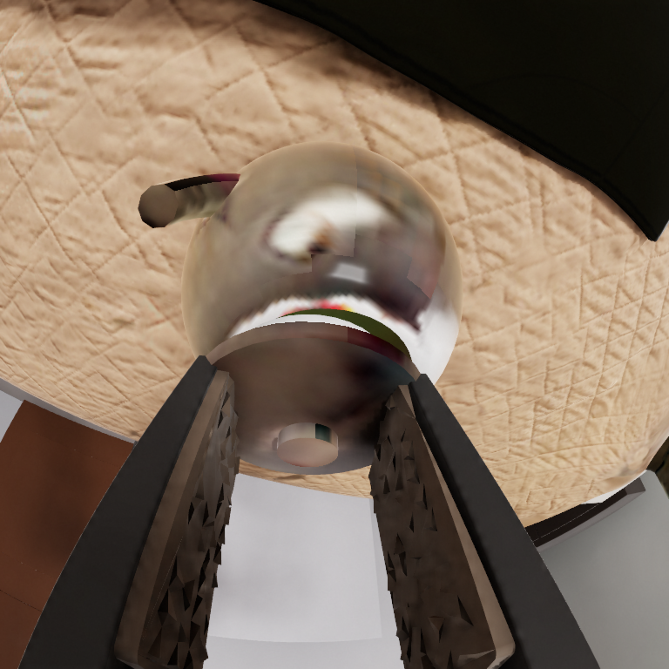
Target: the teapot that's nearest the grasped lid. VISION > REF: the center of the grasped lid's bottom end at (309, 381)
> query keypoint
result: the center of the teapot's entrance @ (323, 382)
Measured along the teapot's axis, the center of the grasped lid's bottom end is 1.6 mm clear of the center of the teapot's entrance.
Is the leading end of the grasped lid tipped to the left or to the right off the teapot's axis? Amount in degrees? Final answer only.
1° right
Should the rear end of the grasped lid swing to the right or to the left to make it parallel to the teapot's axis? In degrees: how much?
1° right
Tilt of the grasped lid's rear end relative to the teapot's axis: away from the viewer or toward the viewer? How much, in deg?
1° away
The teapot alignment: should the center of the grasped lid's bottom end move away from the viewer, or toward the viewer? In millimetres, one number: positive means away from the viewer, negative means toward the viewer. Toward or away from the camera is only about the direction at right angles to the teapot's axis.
2.2
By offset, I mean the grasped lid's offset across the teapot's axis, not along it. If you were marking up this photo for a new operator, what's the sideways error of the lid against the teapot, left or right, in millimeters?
Left, 3.0 mm
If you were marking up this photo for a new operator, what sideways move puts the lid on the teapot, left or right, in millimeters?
Right, 3.0 mm
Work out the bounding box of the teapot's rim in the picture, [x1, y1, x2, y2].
[233, 308, 412, 432]
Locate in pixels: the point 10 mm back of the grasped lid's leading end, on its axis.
(308, 419)
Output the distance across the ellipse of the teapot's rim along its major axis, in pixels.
179
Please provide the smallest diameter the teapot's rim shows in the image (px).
124
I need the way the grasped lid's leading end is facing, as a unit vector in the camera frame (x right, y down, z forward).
[-0.02, -0.65, 0.76]
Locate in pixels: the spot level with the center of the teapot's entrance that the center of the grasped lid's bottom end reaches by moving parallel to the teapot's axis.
(309, 375)
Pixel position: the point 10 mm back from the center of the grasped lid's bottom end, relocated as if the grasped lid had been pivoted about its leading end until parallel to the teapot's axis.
(309, 419)
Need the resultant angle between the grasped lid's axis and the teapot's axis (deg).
1
